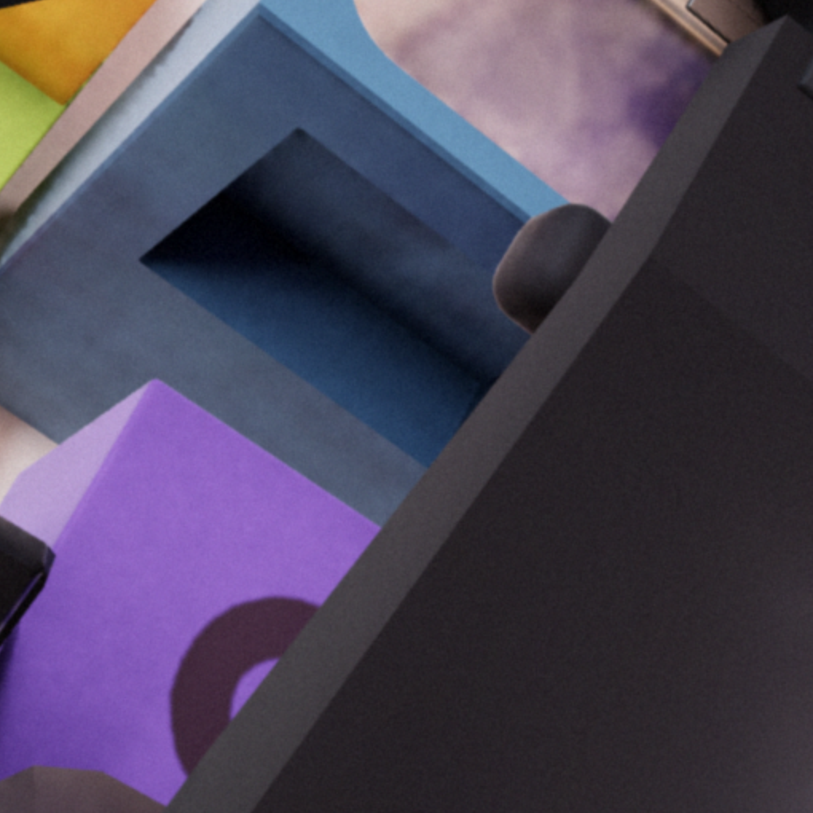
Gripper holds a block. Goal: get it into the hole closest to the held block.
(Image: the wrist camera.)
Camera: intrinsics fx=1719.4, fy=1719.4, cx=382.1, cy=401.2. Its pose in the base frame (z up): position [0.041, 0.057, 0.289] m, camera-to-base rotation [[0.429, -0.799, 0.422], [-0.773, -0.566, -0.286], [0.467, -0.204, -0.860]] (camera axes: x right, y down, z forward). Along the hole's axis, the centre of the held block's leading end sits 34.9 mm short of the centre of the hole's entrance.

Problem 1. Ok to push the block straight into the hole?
No. Shift the block 1.9 mm to the left and 7.2 mm further from the camera. Then push it straight in.
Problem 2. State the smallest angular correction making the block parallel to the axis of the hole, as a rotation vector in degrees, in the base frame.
[0, 0, -1]
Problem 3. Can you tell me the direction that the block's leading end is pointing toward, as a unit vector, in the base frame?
[1.00, 0.01, 0.01]
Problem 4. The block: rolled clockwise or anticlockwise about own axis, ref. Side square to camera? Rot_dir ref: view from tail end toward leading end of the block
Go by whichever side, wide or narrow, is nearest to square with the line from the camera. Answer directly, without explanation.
Clockwise
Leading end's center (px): (269, 551)
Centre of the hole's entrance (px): (375, 323)
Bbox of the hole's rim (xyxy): [137, 126, 649, 473]
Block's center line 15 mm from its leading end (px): (206, 669)
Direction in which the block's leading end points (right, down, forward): [0.42, -0.81, 0.41]
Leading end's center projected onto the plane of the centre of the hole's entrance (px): (402, 307)
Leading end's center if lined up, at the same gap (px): (244, 560)
